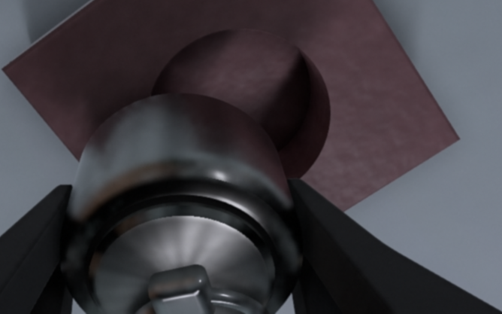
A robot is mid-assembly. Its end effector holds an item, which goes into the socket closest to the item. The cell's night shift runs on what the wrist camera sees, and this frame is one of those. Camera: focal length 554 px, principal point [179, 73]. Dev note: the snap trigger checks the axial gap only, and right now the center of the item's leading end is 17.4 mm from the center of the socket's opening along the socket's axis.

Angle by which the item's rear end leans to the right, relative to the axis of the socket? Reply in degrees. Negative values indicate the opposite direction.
-1
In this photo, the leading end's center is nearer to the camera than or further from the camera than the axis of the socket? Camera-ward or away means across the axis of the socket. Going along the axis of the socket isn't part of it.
further
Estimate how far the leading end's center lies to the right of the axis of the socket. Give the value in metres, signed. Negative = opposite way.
-0.0157
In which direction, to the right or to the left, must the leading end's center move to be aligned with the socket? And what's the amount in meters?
right, 0.0157 m
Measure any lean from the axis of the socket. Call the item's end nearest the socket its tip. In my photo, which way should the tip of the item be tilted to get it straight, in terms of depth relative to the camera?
Away from the camera
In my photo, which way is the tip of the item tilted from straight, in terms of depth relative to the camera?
Toward the camera
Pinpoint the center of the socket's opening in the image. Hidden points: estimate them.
[238, 119]
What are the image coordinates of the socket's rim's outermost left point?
[148, 133]
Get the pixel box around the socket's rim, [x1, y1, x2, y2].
[147, 29, 330, 202]
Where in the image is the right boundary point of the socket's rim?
[330, 105]
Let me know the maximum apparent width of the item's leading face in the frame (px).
203 px
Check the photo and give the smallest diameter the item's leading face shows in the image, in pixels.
168 px
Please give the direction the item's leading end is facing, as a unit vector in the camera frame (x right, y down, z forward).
[-0.01, -0.41, 0.91]
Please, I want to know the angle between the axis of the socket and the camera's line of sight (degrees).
21°
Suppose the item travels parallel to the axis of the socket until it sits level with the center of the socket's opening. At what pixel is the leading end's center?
[179, 150]
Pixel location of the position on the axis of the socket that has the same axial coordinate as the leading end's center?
[247, 146]
